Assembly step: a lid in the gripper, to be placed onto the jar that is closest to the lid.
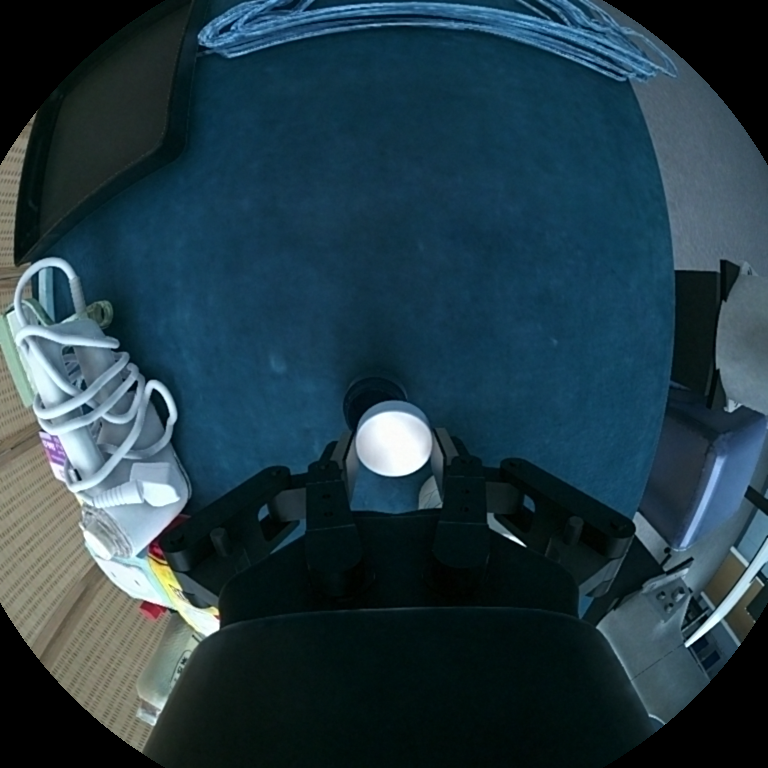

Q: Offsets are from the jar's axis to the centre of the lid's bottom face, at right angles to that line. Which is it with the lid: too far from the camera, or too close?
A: Too far from the camera, 2.0 mm.

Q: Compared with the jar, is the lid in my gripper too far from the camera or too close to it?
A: It's too far from the camera.

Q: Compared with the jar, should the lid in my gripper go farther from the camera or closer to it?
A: It should go closer to the camera.

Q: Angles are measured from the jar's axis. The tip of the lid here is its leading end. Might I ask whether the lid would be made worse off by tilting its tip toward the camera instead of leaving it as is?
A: Yes

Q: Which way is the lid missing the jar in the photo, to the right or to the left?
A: It's missing it to the right.
